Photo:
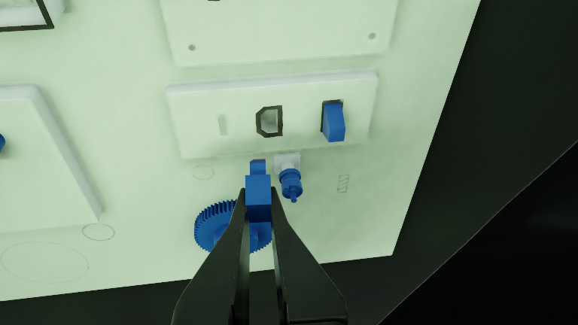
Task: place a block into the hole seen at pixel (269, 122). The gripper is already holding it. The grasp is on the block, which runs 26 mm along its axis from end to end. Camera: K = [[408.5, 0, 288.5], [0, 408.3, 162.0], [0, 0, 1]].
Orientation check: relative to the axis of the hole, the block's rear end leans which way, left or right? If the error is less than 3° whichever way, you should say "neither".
Left
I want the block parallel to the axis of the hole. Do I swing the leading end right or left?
Left
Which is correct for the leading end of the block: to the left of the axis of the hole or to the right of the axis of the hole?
Left
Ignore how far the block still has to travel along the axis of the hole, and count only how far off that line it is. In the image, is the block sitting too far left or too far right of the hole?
Left
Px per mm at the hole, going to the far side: 1.3
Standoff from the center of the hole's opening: 36 mm
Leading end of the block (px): (257, 167)
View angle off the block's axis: 59°
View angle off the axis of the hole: 40°
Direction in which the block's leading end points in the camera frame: [-0.06, -0.85, 0.52]
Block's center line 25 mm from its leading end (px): (259, 211)
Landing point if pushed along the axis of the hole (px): (252, 123)
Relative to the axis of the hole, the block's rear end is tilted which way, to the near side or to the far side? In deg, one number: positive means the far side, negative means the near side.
13
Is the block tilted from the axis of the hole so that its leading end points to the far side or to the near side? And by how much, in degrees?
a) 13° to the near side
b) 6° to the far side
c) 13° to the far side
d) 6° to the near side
a
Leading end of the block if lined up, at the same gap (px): (276, 166)
